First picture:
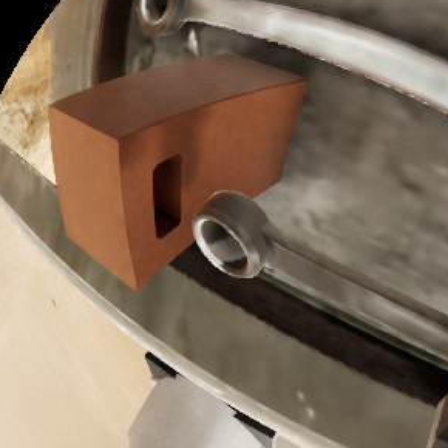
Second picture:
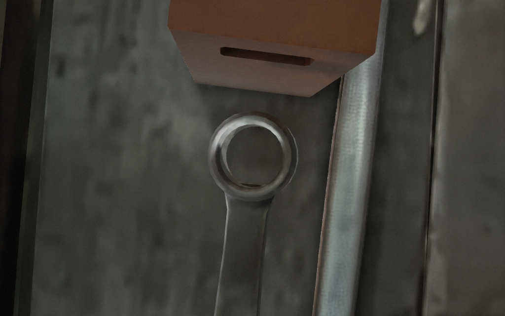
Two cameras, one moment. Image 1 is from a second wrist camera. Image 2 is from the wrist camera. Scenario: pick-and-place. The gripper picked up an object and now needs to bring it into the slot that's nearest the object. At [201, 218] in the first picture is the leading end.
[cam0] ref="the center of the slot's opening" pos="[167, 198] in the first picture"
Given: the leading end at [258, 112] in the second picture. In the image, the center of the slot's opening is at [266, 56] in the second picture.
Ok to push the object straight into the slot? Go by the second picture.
No. Turn the object 12° clockwise, as seen from its tail end. Then slide it straight in.
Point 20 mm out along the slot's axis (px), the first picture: [217, 226]
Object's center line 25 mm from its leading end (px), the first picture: [276, 258]
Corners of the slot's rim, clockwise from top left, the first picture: [152, 167], [182, 151], [181, 223], [156, 242]
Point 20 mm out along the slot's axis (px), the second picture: [257, 135]
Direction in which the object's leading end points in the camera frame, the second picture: [0.10, -0.99, -0.02]
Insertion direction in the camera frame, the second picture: [0.12, -0.99, -0.01]
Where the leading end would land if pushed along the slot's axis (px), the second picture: [264, 56]
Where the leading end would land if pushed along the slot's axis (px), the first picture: [167, 199]
